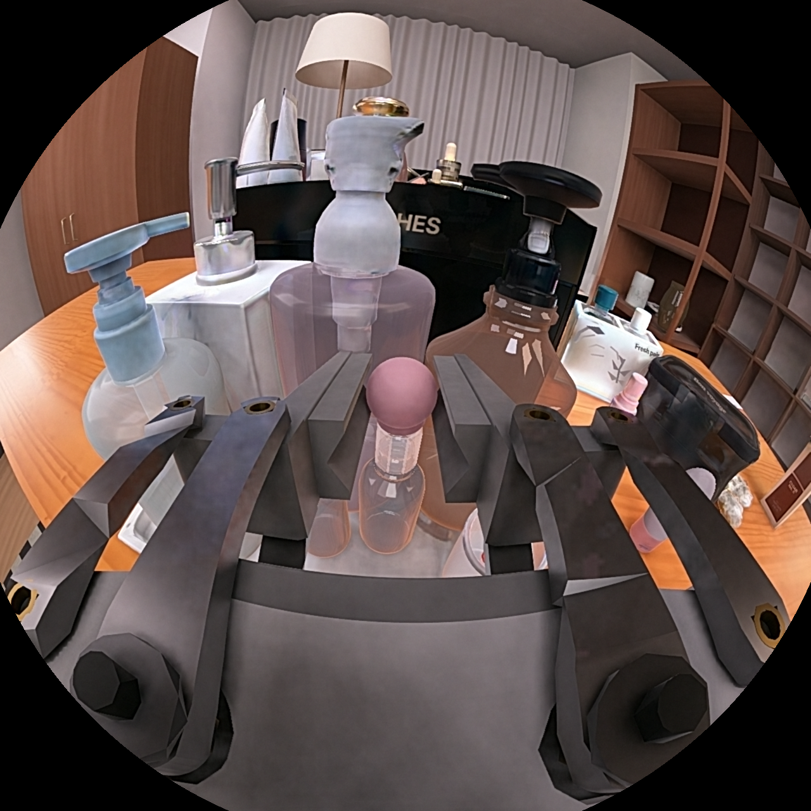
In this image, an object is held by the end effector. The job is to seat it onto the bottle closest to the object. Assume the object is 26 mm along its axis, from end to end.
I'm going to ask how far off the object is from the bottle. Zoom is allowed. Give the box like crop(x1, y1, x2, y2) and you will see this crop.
crop(350, 320, 500, 470)
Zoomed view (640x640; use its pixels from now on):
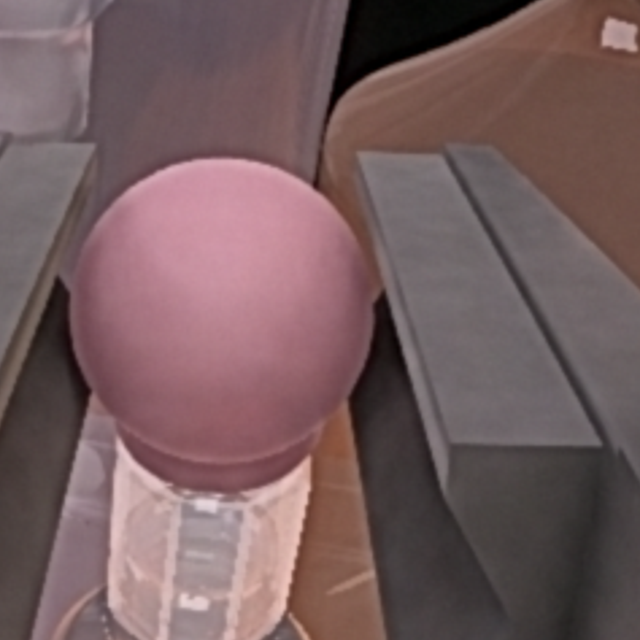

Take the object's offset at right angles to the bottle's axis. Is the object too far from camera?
Yes

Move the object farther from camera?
No

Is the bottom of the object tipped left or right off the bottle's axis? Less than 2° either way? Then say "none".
Right

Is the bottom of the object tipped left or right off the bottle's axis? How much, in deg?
3.7° right

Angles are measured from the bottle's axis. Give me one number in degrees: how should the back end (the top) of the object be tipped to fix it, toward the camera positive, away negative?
-9.8°

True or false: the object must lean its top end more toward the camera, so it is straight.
False

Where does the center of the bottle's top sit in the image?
(215,442)

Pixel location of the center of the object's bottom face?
(218,409)

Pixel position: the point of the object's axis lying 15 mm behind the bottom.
(222,294)

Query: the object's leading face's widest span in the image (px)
212

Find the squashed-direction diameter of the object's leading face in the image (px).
164

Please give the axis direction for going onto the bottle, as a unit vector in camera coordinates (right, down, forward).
[-0.11, 0.77, 0.63]

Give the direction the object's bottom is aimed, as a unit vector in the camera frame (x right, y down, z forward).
[-0.03, 0.66, 0.75]

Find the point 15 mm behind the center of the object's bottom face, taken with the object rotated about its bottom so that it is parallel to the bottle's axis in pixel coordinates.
(236,275)

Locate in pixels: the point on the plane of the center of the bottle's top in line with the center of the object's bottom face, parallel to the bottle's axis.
(216,425)

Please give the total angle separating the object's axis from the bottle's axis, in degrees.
10.4
